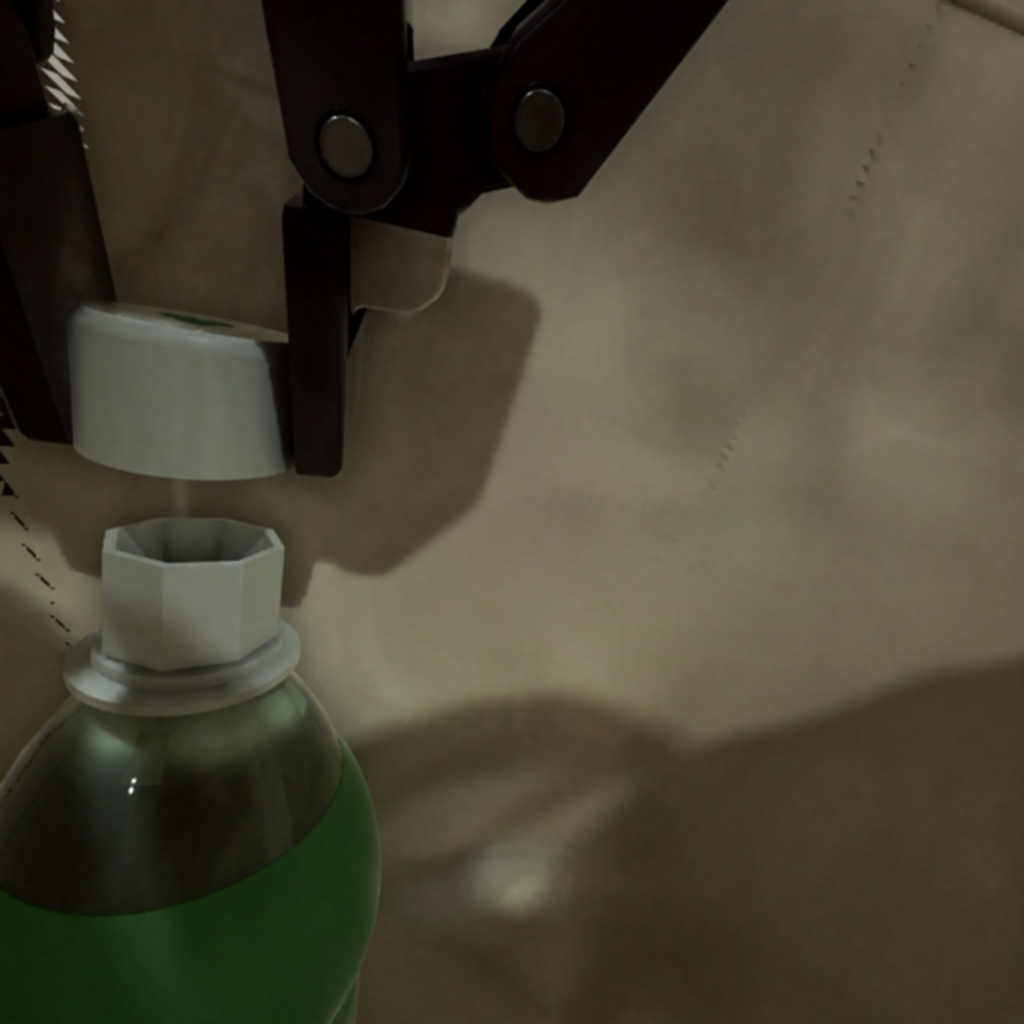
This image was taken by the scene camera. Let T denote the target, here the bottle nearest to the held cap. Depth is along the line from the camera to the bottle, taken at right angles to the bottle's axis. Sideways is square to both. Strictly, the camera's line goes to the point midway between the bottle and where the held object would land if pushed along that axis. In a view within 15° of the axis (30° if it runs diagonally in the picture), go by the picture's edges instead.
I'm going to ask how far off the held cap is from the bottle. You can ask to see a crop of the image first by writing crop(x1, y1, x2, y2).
crop(0, 220, 410, 630)
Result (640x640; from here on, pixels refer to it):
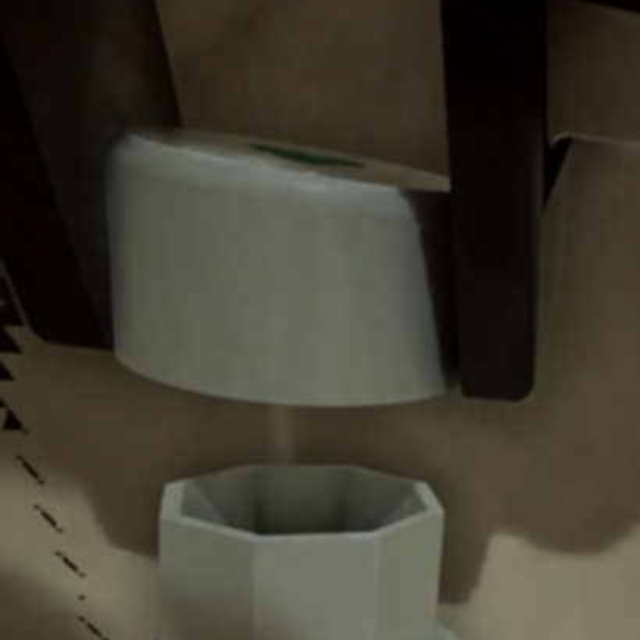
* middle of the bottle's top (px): (310, 497)
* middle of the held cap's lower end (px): (309, 356)
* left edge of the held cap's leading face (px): (117, 342)
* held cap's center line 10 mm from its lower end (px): (311, 256)
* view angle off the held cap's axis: 74 degrees
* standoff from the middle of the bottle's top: 12.9 mm
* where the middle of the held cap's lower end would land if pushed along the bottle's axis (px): (303, 479)
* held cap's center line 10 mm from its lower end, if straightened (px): (313, 255)
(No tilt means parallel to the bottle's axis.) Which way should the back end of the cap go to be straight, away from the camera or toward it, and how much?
Away from the camera, 6 degrees.
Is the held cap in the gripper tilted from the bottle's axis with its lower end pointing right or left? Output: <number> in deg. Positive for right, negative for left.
1
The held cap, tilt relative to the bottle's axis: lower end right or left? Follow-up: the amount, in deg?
1 degree right
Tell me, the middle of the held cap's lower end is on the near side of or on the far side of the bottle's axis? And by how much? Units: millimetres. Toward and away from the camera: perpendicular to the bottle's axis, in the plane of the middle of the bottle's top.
5.7 mm to the far side
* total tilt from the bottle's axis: 6 degrees
